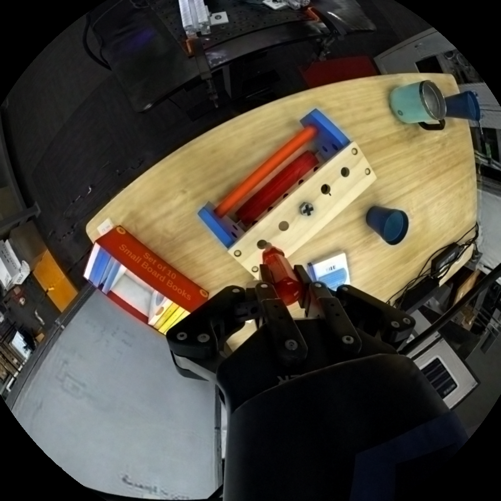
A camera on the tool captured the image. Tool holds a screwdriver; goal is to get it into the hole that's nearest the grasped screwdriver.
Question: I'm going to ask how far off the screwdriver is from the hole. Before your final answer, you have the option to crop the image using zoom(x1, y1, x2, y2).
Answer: zoom(210, 200, 310, 300)
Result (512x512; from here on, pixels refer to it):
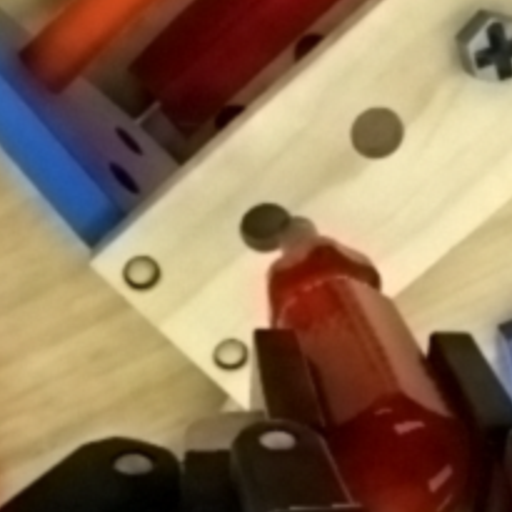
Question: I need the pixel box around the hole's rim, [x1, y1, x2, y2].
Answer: [240, 203, 293, 252]
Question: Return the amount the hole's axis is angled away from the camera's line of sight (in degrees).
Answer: 23.6
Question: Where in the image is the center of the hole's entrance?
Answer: (267, 228)
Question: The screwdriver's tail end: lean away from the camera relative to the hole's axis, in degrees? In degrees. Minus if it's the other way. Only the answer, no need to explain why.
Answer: -6.2
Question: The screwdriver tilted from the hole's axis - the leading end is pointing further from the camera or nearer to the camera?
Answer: further
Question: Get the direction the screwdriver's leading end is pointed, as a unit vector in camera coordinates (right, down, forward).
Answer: [-0.04, -0.31, 0.95]
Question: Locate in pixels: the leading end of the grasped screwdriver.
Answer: (292, 222)
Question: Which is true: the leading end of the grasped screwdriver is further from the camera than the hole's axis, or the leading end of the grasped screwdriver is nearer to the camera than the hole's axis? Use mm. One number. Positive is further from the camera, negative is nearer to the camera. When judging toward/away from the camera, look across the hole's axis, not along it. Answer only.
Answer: -6
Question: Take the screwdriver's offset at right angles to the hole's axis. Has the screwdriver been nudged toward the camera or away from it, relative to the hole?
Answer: Toward it
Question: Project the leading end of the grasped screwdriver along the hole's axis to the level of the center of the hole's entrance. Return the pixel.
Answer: (283, 200)
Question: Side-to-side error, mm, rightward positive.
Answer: 7 mm
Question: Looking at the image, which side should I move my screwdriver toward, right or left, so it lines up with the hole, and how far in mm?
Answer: Left, 7 mm
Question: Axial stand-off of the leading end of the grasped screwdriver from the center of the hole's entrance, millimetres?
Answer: 16 mm
